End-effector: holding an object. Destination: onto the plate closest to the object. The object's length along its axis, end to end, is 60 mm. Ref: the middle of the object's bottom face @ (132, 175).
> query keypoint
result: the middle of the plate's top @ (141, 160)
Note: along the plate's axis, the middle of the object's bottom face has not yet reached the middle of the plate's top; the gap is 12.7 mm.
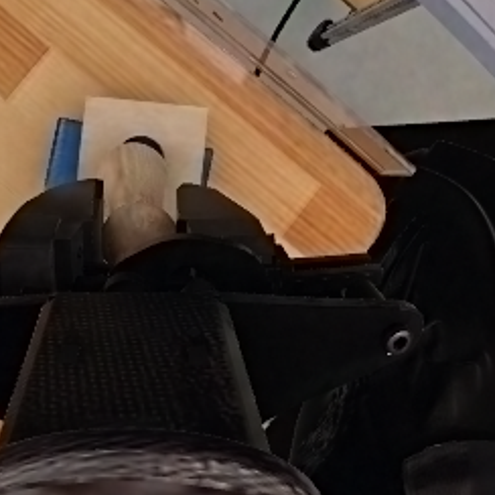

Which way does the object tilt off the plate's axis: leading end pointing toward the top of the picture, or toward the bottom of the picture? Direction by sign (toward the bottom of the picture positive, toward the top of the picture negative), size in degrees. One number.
-15

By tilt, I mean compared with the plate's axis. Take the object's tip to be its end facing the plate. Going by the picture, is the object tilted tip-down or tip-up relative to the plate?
tip-up

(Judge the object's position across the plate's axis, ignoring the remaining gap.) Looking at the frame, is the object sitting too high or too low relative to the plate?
Too low

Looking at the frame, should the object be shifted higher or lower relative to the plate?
Higher
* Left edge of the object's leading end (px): (97, 175)
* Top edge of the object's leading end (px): (132, 141)
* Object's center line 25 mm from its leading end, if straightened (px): (134, 182)
